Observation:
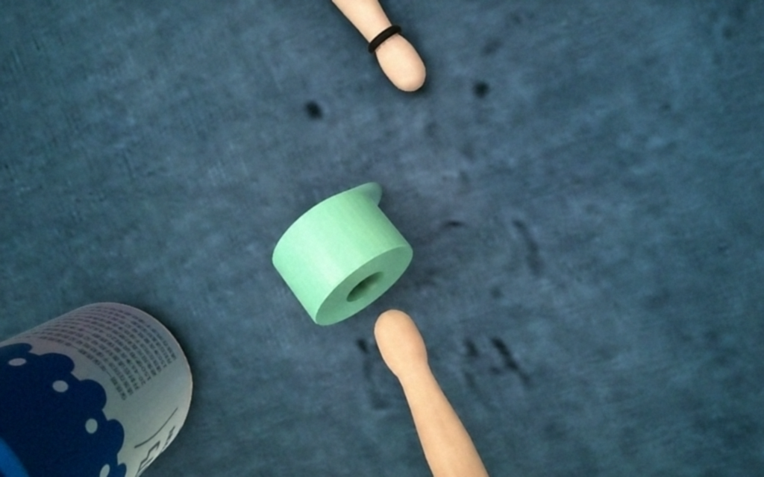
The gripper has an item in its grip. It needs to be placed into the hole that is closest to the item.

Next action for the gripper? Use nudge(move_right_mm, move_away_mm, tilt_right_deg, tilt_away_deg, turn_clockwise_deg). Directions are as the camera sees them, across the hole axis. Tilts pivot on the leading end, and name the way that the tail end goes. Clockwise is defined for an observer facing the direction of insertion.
nudge(-0.3, -2.7, 13, -9, 0)
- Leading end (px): (386, 312)
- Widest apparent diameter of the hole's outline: 46 px
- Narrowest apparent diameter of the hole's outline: 14 px
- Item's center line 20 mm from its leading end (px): (414, 373)
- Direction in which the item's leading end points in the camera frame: [-0.41, -0.89, 0.20]
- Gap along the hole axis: 9.5 mm
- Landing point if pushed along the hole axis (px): (367, 288)
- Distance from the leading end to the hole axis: 2.7 mm
